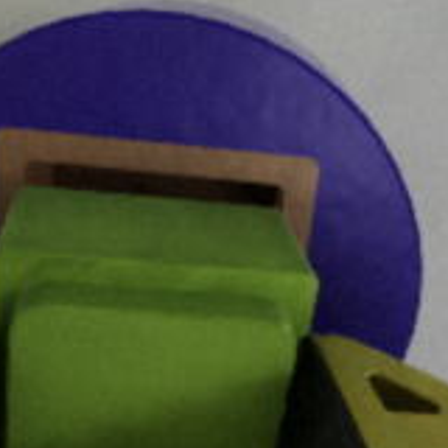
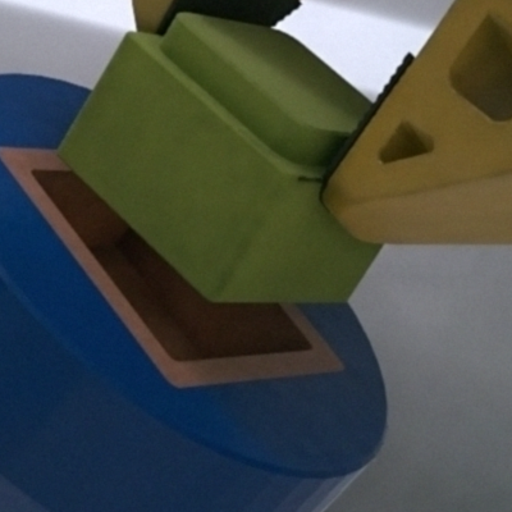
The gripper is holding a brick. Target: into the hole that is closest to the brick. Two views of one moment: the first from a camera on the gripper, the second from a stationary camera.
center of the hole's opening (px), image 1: x=146, y=290
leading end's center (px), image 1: x=140, y=313
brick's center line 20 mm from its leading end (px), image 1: x=144, y=409
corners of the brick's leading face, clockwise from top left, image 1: x=17, y=183, x=282, y=207, x=244, y=423, x=7, y=412
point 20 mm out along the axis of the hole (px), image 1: x=121, y=371
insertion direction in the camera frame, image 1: [0.06, -0.34, 0.94]
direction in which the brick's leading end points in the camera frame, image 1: [-0.10, -0.36, 0.93]
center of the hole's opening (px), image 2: x=174, y=261
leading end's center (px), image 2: x=203, y=229
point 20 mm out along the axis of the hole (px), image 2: x=266, y=154
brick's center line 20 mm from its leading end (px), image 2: x=280, y=103
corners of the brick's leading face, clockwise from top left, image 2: x=52, y=151, x=198, y=164, x=349, y=303, x=209, y=303
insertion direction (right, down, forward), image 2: [-0.59, 0.71, 0.38]
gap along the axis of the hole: 6.1 mm
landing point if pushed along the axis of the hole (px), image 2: x=175, y=261
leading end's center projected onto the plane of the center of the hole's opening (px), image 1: x=146, y=292
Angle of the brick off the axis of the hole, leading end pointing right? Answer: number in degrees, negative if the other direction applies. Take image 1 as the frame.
-9
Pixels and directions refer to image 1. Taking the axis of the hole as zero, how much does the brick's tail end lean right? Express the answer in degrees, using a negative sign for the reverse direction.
+9
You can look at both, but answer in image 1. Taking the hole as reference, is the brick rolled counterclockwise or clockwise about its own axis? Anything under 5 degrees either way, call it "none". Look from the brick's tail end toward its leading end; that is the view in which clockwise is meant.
none
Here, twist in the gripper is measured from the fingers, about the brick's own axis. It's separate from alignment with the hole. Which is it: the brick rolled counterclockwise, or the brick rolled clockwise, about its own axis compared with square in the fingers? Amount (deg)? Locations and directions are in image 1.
clockwise, 1 degree
